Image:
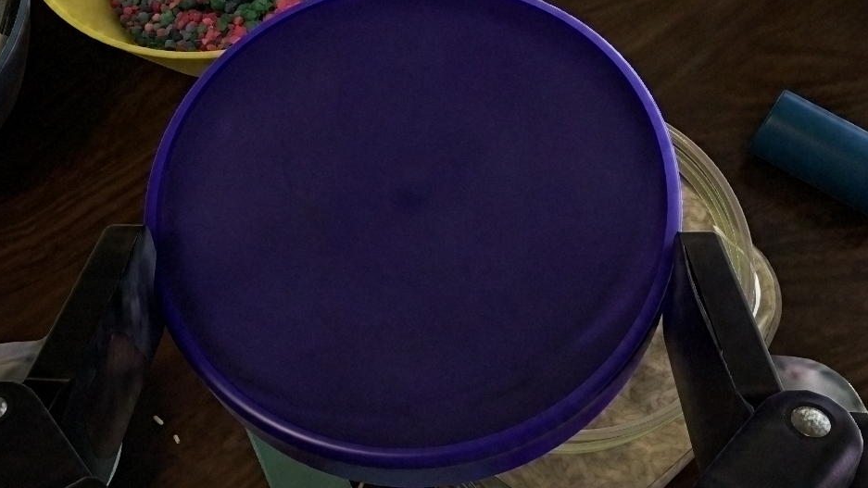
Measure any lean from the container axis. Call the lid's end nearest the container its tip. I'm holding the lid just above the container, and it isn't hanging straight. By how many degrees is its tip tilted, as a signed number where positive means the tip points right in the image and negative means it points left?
2°
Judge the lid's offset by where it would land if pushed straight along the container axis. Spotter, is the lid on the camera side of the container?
Yes
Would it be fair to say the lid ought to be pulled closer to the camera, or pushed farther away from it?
pushed
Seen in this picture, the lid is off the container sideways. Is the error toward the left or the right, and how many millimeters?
Toward the left, 32.6 mm
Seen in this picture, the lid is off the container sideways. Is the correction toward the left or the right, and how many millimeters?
Toward the right, 32.6 mm
